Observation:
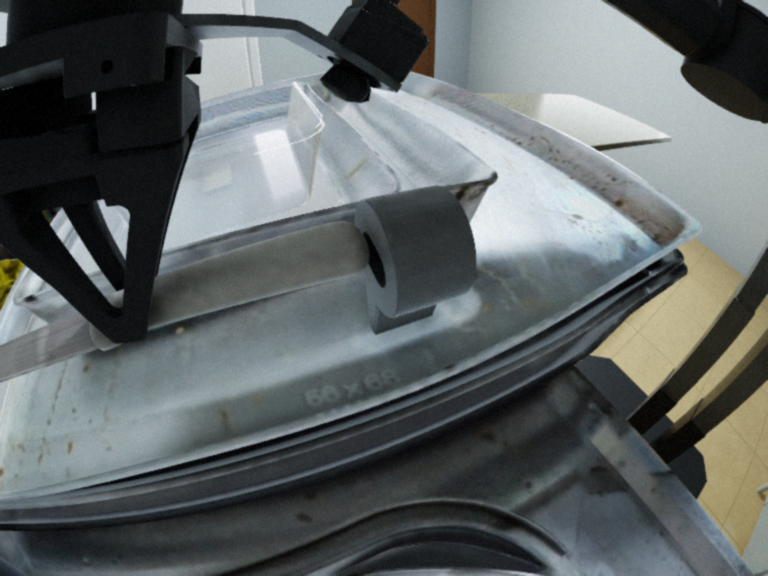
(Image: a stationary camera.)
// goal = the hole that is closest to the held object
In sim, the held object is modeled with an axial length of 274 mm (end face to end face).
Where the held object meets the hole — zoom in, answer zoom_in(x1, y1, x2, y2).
zoom_in(110, 80, 440, 410)
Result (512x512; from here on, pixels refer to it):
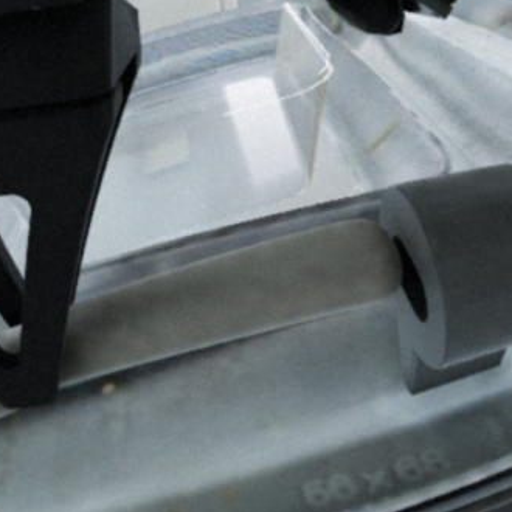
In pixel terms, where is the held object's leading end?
[394, 253]
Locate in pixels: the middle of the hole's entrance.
[408, 278]
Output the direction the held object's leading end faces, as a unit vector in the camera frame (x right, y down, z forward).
[0.92, -0.28, 0.26]
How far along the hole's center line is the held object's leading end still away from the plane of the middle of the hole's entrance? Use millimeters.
2.0 mm
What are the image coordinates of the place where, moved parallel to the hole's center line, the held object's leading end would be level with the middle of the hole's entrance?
[401, 251]
